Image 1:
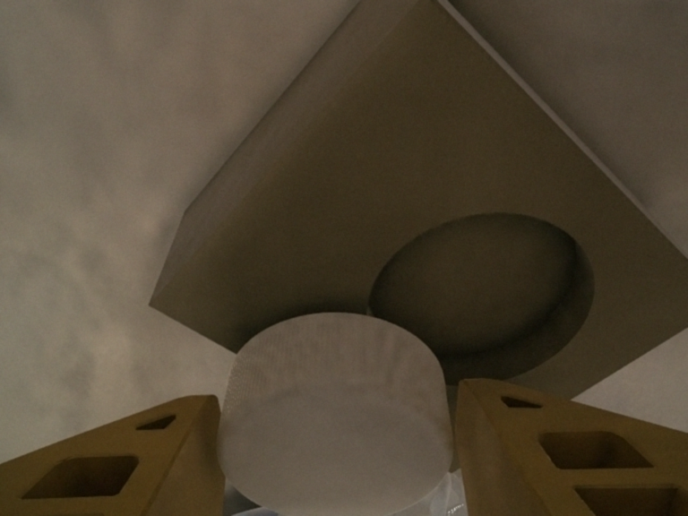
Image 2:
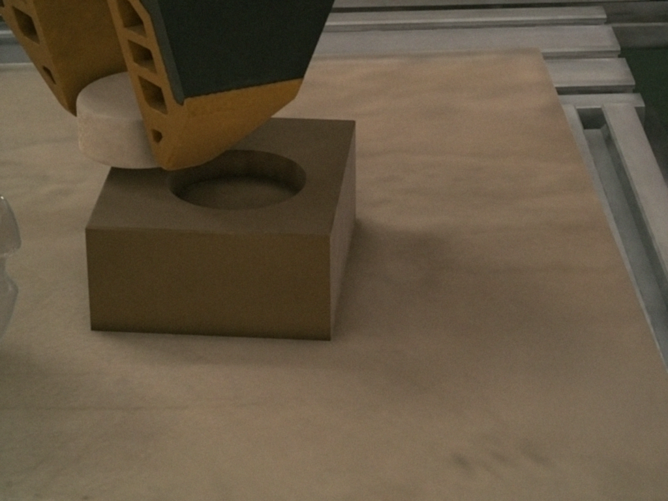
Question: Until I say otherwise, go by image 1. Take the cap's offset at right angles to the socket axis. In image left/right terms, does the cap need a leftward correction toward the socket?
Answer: No
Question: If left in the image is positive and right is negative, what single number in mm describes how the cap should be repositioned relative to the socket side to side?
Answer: -25.4 mm
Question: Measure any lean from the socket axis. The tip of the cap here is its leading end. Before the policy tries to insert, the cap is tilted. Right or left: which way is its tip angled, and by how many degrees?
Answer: Right, 2 degrees
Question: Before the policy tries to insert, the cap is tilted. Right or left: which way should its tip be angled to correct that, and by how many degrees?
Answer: Left, 2 degrees
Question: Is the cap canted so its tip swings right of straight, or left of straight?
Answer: Right
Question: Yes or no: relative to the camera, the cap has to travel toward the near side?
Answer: Yes
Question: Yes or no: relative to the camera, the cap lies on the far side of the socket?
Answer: Yes
